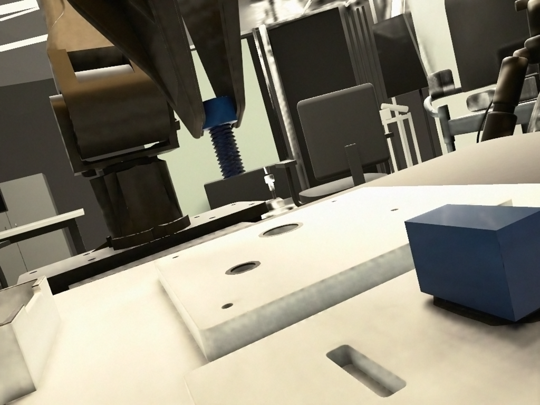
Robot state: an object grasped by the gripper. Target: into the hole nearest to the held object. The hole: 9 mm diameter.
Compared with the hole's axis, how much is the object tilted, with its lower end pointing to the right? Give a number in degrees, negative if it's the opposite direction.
1

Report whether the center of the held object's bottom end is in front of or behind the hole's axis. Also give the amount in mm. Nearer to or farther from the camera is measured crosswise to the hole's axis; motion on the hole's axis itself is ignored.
In front, 4 mm

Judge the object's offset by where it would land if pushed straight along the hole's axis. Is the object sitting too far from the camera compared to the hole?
No

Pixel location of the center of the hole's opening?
(243, 267)

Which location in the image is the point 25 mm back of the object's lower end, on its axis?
(212, 102)

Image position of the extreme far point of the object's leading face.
(234, 176)

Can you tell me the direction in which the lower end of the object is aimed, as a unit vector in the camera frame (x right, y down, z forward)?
[0.28, 0.95, 0.11]

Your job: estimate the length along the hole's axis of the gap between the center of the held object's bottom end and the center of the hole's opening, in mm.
32 mm

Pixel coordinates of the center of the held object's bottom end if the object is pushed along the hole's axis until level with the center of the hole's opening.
(260, 265)
